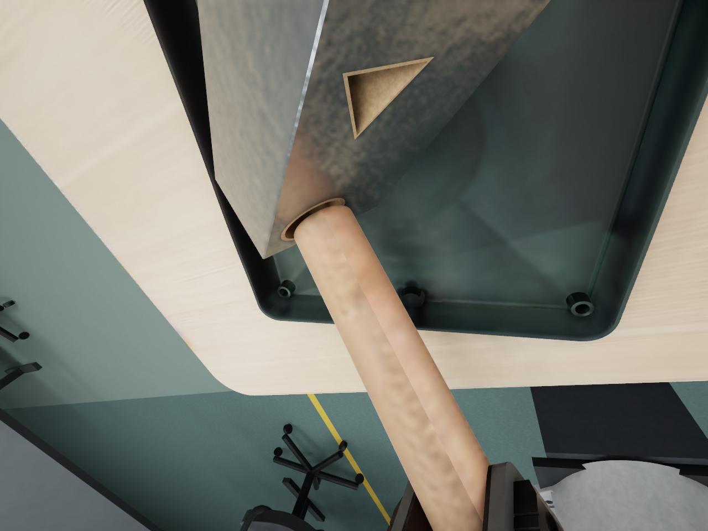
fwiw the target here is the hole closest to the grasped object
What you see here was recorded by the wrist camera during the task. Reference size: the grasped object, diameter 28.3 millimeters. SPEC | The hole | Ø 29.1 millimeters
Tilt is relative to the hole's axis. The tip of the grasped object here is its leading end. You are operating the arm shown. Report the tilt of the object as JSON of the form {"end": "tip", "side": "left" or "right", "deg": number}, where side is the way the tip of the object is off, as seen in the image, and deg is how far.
{"end": "tip", "side": "right", "deg": 5}

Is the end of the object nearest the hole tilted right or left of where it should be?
right

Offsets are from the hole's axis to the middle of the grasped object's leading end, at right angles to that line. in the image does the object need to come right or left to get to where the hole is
left

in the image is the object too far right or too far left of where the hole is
too far right

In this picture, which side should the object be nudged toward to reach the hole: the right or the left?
It should be nudged toward the left.

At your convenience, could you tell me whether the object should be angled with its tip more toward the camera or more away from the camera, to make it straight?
Toward

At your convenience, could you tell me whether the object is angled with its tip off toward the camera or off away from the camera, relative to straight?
Away

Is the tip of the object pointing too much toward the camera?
No
